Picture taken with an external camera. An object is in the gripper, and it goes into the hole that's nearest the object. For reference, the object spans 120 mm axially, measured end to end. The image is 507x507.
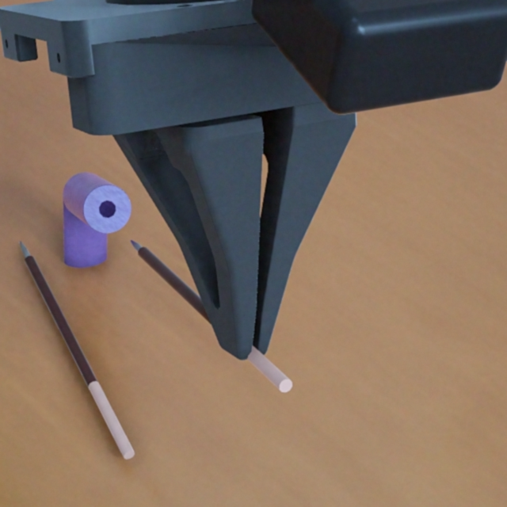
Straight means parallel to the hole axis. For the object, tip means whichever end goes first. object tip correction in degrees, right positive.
8
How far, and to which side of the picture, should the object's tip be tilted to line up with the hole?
8° to the right
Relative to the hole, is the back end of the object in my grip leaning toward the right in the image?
Yes
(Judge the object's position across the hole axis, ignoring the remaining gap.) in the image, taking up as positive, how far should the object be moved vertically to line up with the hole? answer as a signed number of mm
+8.7 mm
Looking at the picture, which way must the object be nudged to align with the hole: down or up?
Up
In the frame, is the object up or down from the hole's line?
It's down from the line in the frame.
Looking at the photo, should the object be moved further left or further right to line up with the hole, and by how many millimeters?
Further left, 4.4 mm
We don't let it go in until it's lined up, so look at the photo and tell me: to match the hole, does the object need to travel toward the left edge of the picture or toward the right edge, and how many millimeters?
Toward the left edge, 4.4 mm
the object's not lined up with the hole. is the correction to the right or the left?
to the left
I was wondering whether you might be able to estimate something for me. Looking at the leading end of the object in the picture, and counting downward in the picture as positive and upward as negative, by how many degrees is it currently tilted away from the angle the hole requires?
-11°
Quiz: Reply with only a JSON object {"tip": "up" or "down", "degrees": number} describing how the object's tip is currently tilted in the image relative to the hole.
{"tip": "up", "degrees": 11}
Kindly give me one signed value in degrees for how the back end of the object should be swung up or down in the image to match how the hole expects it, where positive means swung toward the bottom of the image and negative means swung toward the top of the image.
-11°
